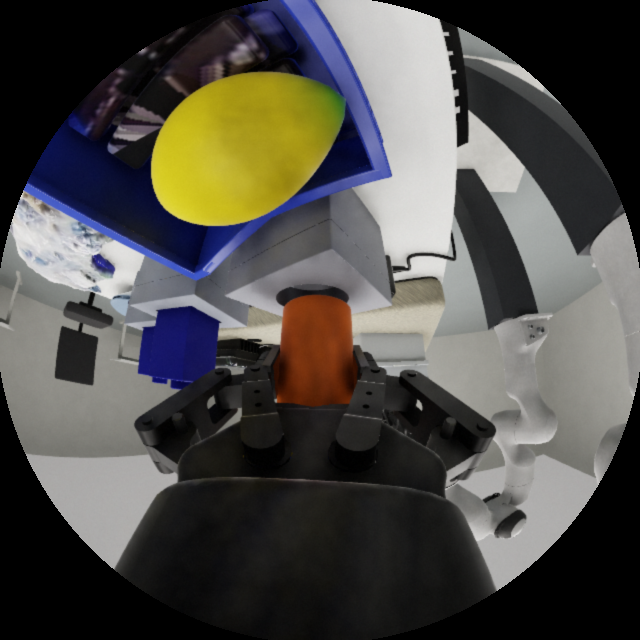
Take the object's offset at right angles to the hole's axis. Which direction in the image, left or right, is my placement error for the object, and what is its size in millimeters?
Right, 3 mm

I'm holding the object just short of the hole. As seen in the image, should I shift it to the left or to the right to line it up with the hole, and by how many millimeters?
To the left, 3 mm

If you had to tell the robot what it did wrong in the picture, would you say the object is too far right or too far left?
I'd say it's too far right.

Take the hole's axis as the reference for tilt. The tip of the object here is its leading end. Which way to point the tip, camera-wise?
Toward the camera.

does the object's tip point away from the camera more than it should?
yes

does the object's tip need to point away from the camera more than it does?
no
